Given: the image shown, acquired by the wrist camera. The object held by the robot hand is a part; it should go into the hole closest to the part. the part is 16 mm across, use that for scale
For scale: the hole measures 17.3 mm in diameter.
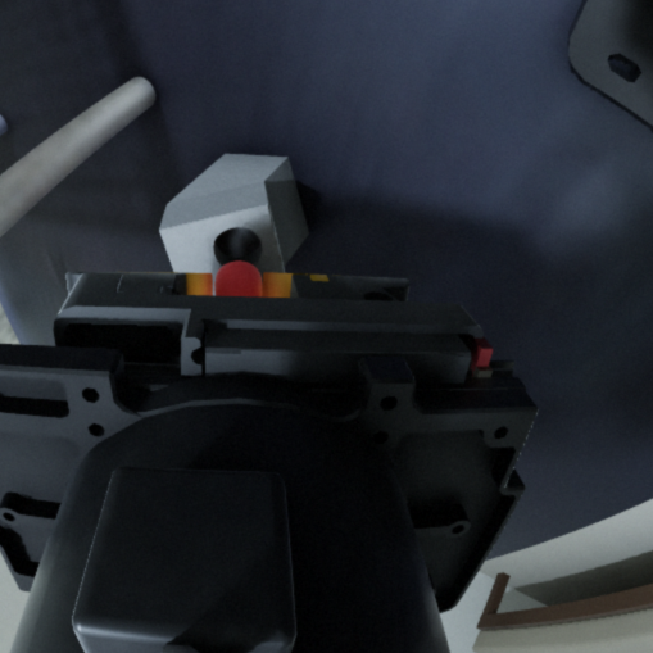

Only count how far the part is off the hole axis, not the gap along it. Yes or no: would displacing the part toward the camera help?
Yes
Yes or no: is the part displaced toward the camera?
No
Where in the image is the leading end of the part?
(238, 280)
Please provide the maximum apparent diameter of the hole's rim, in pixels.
49 px
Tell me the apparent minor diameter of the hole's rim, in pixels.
43 px
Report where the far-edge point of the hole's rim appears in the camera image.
(238, 271)
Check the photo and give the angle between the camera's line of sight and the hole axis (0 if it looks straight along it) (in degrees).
27°
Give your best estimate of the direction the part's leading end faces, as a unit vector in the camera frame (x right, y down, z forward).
[0.03, -0.57, 0.82]
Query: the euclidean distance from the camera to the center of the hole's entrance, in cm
17.7 cm
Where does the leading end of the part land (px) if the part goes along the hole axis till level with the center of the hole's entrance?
(238, 265)
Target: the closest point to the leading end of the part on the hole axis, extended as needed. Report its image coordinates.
(238, 264)
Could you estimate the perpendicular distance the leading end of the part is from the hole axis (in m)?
0.0064 m
